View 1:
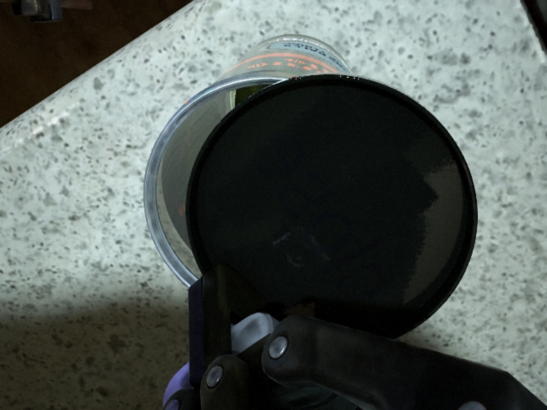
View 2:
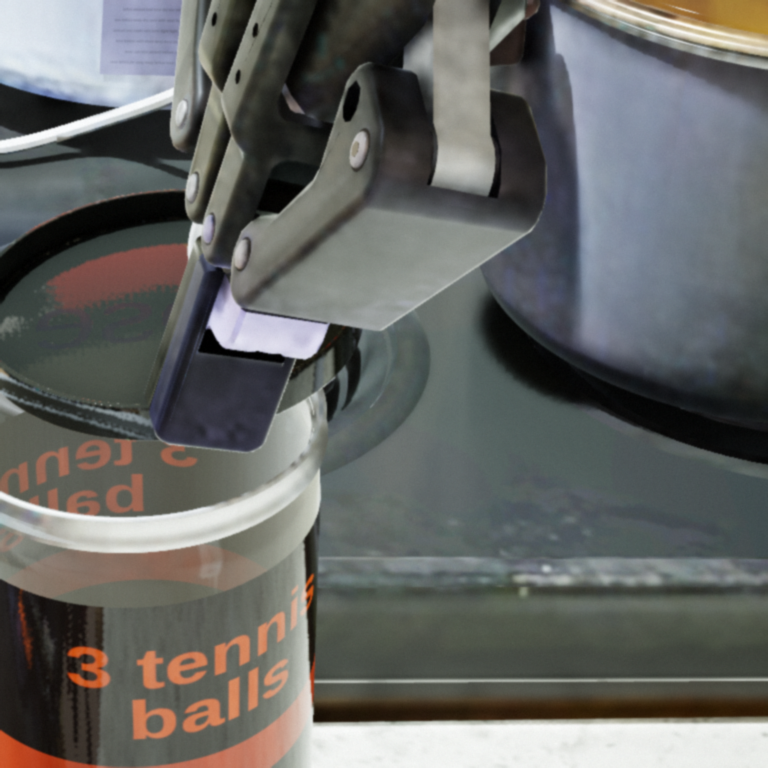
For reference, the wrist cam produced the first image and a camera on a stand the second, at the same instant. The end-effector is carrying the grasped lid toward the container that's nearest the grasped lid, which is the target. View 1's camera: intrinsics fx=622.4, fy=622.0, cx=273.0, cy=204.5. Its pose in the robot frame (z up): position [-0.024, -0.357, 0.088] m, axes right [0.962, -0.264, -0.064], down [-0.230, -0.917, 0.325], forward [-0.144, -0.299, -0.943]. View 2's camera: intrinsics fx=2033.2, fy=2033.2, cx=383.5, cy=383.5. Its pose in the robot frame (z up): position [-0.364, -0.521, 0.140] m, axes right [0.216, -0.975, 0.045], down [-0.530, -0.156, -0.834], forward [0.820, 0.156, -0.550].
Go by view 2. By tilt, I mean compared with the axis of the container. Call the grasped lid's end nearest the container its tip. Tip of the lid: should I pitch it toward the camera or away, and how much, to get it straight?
Toward, 3°
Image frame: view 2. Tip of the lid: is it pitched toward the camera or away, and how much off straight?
Away, 3°
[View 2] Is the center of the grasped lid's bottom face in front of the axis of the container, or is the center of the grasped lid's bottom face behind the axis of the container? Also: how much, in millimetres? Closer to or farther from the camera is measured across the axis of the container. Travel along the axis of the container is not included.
behind, 14.9 mm
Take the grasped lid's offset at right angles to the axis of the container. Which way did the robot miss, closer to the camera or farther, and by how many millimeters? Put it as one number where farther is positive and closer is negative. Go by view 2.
+14.9 mm
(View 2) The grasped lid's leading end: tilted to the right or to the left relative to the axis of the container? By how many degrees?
right, 4°
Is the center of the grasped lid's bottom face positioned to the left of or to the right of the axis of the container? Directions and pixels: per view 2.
right
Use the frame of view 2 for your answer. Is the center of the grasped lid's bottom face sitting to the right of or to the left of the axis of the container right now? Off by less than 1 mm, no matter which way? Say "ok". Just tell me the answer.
right
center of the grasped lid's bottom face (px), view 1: (328,213)
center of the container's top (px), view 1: (269,207)
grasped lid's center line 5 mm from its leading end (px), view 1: (327,218)
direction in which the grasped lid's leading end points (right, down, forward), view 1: [0.14, -0.29, 0.95]
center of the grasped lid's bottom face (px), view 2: (171,323)
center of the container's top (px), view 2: (132,404)
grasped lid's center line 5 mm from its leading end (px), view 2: (169,302)
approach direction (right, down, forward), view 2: [-0.05, 0.83, 0.55]
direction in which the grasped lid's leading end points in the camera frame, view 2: [0.02, 0.80, 0.60]
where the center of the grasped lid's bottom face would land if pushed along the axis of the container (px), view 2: (172,361)
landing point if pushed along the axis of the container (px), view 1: (327,202)
